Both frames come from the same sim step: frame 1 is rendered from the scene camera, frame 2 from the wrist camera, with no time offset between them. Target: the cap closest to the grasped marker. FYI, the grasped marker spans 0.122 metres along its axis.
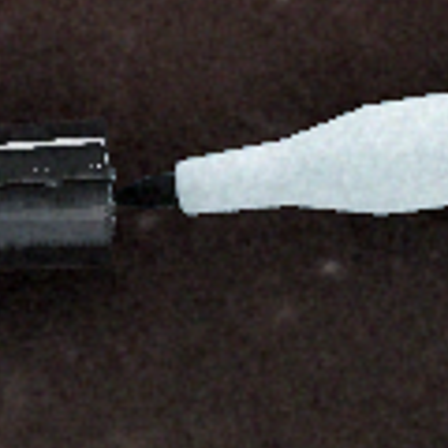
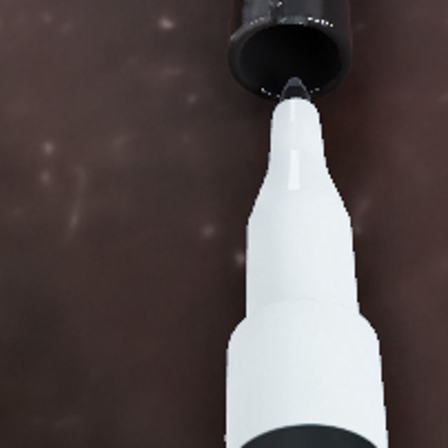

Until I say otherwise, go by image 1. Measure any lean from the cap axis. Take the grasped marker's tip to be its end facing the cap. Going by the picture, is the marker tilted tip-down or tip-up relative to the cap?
tip-down
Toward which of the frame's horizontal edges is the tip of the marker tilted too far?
Toward the bottom edge
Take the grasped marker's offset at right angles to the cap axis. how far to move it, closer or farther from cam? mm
closer, 2 mm
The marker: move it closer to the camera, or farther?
Closer
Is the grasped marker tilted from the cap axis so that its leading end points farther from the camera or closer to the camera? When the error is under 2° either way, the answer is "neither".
Farther
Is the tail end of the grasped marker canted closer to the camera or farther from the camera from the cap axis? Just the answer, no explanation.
Closer
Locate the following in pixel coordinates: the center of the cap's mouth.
(111, 191)
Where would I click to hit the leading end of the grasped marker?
(112, 198)
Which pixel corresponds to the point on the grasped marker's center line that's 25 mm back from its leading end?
(439, 150)
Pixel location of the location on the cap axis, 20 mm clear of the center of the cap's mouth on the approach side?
(376, 175)
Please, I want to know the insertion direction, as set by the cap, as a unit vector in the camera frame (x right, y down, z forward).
[-1.00, 0.06, 0.02]
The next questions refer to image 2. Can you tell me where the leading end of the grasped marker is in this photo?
(294, 80)
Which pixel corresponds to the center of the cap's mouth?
(290, 62)
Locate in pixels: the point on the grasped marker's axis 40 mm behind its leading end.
(306, 420)
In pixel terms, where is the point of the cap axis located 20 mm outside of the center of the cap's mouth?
(291, 240)
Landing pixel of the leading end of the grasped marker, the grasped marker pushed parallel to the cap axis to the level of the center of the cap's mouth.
(294, 79)
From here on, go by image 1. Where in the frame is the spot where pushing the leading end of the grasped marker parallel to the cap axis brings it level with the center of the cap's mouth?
(111, 198)
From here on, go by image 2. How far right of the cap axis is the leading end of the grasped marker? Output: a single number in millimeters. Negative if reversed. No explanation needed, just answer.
0
